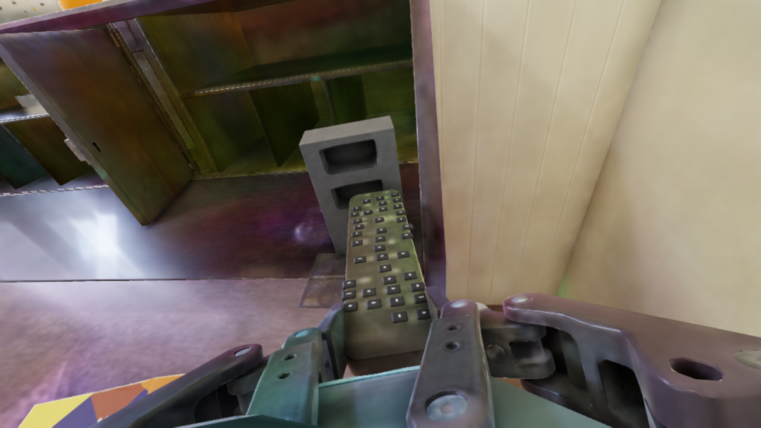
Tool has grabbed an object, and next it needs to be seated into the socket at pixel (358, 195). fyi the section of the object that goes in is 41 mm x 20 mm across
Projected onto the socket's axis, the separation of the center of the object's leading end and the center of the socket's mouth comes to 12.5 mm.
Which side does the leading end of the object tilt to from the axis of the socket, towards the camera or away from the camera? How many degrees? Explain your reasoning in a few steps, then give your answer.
If it were straight, the object would be seen about 33° from end-on
It's seen about 29° from end-on
Its back end leans 33 - 29 = 4° towards the camera, so its leading end points away from the camera
Answer: Away, 4 deg
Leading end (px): (375, 200)
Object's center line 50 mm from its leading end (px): (379, 235)
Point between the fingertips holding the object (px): (388, 314)
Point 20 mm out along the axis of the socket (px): (358, 208)
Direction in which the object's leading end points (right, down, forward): [-0.07, -0.52, 0.85]
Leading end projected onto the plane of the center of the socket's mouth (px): (374, 193)
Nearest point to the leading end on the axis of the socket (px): (358, 202)
